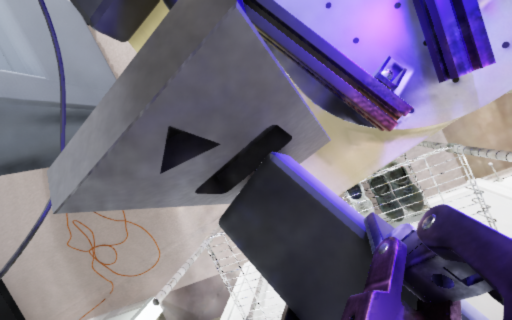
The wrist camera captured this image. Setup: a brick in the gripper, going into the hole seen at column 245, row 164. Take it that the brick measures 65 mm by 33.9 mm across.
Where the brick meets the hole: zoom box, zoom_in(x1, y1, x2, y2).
zoom_in(150, 40, 430, 320)
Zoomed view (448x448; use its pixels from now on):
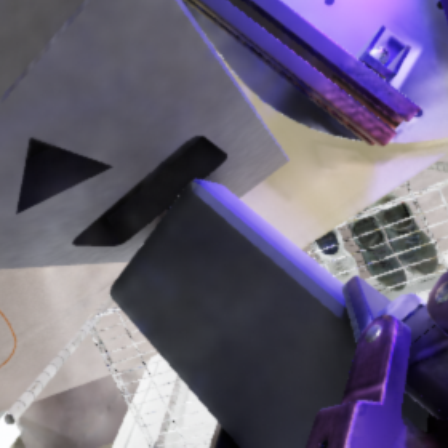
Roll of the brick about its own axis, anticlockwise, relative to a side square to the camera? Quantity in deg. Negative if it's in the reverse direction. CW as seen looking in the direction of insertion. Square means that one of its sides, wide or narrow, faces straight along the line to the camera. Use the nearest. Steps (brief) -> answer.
Across its leading end, its midline runs from (124, 283) to (203, 178)
Square to the camera, that would run from (113, 284) to (209, 184)
So it's rolled about 21° anticlockwise
=> 21
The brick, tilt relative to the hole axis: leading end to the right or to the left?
left
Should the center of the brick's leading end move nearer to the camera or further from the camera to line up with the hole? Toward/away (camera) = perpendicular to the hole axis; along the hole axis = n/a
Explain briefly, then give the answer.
Leading end at (162, 233), hole at (152, 199)
Gap along the axis ≈ 8.4 mm
Pushed straight in, it lands at (153, 218)
Its miss has a component of 16.6 px further from the camera
Scale that way ≈ 0.86 px/mm
Offset = 16.6 / 0.86 = 19.3 mm
=> nearer
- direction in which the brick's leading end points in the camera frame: [-0.69, -0.62, 0.37]
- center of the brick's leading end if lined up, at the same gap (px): (162, 216)
